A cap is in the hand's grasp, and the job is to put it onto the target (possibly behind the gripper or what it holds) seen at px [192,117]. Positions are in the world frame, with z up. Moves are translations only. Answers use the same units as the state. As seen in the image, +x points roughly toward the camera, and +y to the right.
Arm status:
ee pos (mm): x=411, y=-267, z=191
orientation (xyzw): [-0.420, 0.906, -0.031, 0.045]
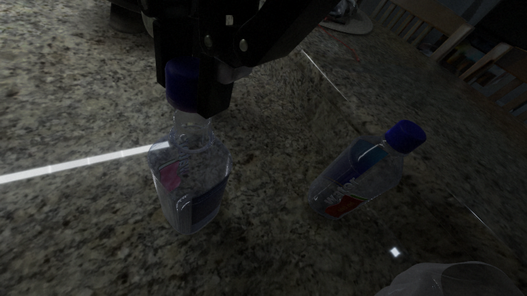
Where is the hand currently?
x=411, y=-267, z=191
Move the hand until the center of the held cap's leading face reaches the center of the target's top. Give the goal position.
x=415, y=-266, z=178
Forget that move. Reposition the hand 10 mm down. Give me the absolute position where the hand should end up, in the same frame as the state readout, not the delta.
x=411, y=-267, z=181
